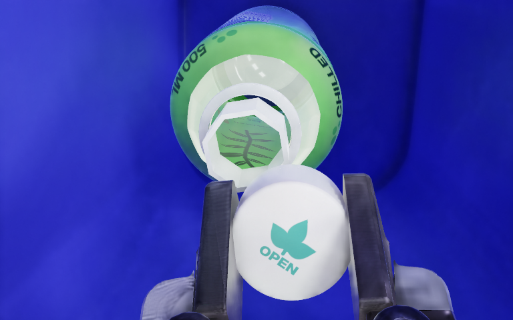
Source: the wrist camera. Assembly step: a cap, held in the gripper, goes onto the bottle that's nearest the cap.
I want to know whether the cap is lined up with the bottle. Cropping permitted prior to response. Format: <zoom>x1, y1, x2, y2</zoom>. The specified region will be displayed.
<zoom>170, 10, 480, 320</zoom>
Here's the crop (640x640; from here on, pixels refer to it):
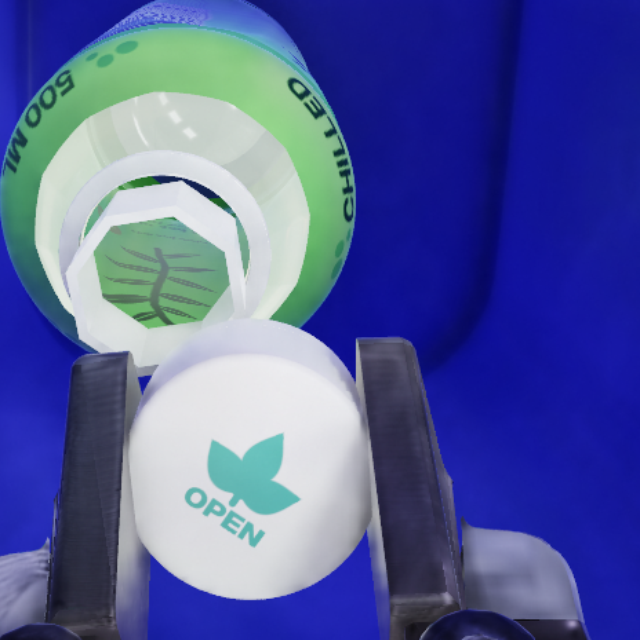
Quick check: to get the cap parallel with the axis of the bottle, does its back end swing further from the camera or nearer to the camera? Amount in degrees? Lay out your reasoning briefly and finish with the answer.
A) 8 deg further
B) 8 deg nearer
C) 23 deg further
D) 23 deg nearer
If it were straight, the cap would be seen about 24° from end-on
It's seen about 16° from end-on
Its back end leans 24 - 16 = 8° nearer to the camera, so its leading end points further from the camera
Answer: A
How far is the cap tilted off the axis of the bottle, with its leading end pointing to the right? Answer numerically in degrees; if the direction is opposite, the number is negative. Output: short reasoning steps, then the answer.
Leading end at (251, 429)
20 mm back along its center line: (248, 478)
If it were straight, that would be at (253, 499)
The difference has a component of 7.0 px to the left
At about 8.74 px/mm, that's 7.0 / 8.74 = 0.8 mm
Its back end leans asin(0.8 / 20) = 2° that way, so its leading end points to the right
Answer: 2
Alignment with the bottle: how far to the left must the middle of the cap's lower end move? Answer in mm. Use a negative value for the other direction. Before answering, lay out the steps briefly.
Leading end at (251, 429), bottle at (155, 293)
Gap along the axis ≈ 8.7 mm
Pushed straight on, it lands at (250, 403)
Its miss has a component of 104.3 px to the right
Scale that way ≈ 7.28 px/mm
Offset = 104.3 / 7.28 = 14.3 mm
Answer: 14.3
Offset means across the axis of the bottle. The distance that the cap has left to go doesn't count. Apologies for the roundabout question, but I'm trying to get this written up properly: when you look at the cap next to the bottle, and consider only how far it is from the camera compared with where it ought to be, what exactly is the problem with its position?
It's too far from the camera
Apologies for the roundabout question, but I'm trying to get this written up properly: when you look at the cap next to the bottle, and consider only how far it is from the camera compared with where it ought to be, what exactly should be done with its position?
Move it closer to the camera
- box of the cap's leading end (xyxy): [140, 318, 365, 536]
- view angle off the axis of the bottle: 17 deg
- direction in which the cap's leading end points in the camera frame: [0.08, -0.18, 0.98]
